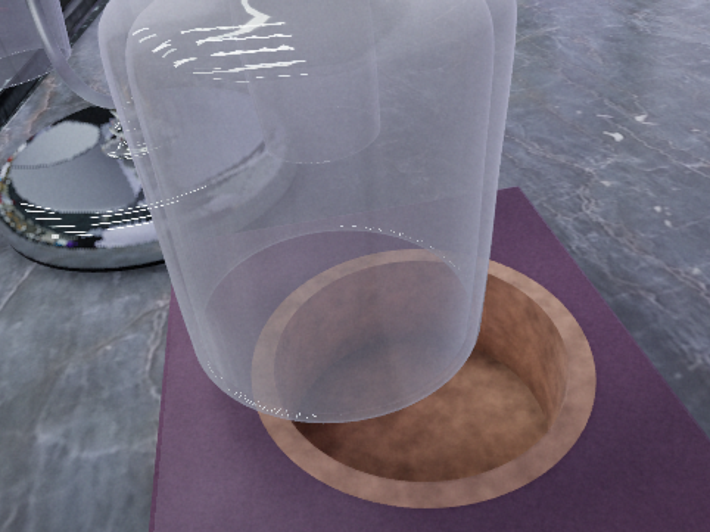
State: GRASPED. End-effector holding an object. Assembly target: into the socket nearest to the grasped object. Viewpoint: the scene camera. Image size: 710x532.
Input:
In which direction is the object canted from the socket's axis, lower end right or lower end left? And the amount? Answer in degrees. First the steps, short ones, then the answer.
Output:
Lower end at (335, 307)
50 mm back along its center line: (316, 108)
If it were straight, that would be at (308, 110)
The difference has a component of 7.4 px right
At about 5.4 px/mm, that's 7.4 / 5.4 = 1.4 mm
Its top leans asin(1.4 / 50) = 2° that way, so its lower end points left
Final answer: 2° left

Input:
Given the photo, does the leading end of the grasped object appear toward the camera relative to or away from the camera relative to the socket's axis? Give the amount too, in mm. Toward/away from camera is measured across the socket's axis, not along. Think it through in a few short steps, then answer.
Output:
Lower end at (335, 307), socket at (416, 351)
Gap along the axis ≈ 10.7 mm
Pushed straight in, it lands at (339, 338)
Its miss has a component of 17.6 px away from the camera
Scale that way ≈ 2.98 px/mm
Offset = 17.6 / 2.98 = 5.9 mm
Final answer: 5.9 mm away

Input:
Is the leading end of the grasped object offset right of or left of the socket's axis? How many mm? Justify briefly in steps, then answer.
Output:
Lower end at (335, 307), socket at (416, 351)
Gap along the axis ≈ 10.7 mm
Pushed straight in, it lands at (339, 338)
Its miss has a component of 76.2 px left
Scale that way ≈ 4.07 px/mm
Offset = 76.2 / 4.07 = 18.7 mm
Final answer: 18.7 mm left

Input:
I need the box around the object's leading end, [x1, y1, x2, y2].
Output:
[192, 227, 480, 425]
